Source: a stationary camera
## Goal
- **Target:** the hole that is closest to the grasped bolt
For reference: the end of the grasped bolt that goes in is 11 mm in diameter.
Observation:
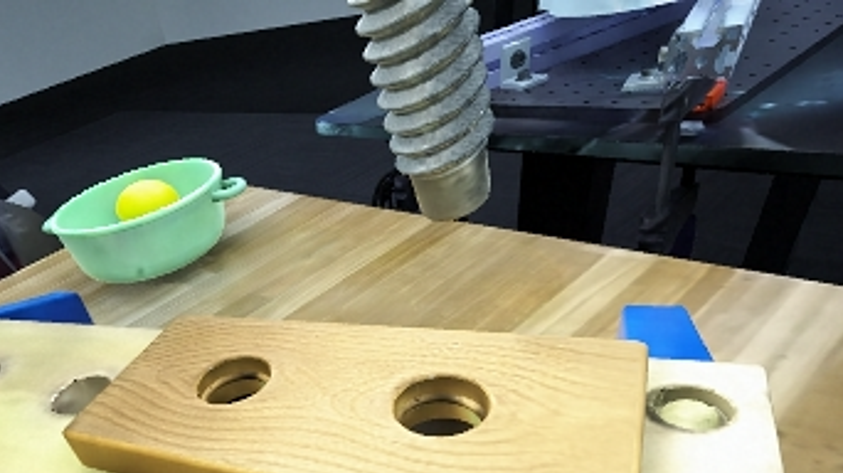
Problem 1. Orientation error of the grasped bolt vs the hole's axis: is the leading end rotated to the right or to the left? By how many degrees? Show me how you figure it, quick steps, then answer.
Leading end at [455, 202]
20 mm back along its center line: [417, 24]
If it were straight, that would be at [453, 3]
The difference has a component of 37.8 px to the left
At about 10.67 px/mm, that's 37.8 / 10.67 = 3.5 mm
Its top leans asin(3.5 / 20) = 10° that way, so its leading end points to the right
Final answer: right, 10 degrees
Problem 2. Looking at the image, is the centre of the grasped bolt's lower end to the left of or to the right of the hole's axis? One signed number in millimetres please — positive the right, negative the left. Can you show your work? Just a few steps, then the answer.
Leading end at [455, 202], hole at [440, 403]
Gap along the axis ≈ 25.3 mm
Pushed straight in, it lands at [457, 366]
Its miss has a component of 18.1 px to the right
Scale that way ≈ 6.95 px/mm
Offset = 18.1 / 6.95 = 2.6 mm
Final answer: 2.6
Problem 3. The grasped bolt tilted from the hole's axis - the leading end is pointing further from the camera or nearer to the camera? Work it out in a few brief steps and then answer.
If it were straight, the grasped bolt would be seen about 69° from end-on
It's seen about 60° from end-on
Its top leans 69 - 60 = 9° nearer to the camera, so its leading end points further from the camera
Final answer: further
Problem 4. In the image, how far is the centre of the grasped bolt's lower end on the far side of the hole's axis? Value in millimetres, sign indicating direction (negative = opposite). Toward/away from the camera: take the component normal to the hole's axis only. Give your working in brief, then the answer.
Leading end at [455, 202], hole at [440, 403]
Gap along the axis ≈ 25.3 mm
Pushed straight in, it lands at [457, 366]
Its miss has a component of 36.7 px further from the camera
Scale that way ≈ 4.11 px/mm
Offset = 36.7 / 4.11 = 8.9 mm
Final answer: 8.9
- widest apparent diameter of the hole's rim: 97 px
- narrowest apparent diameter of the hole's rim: 60 px
